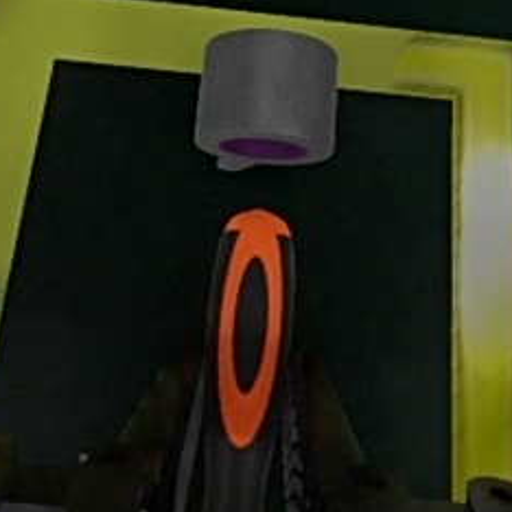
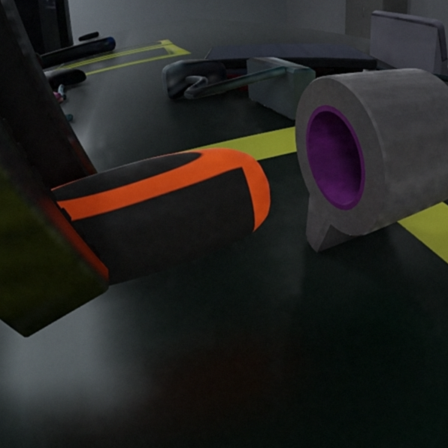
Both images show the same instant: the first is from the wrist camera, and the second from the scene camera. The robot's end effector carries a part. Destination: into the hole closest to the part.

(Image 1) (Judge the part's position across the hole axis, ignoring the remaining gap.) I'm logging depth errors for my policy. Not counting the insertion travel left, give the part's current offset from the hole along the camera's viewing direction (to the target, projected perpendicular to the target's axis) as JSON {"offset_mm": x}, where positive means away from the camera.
{"offset_mm": 1.7}
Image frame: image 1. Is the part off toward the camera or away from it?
away
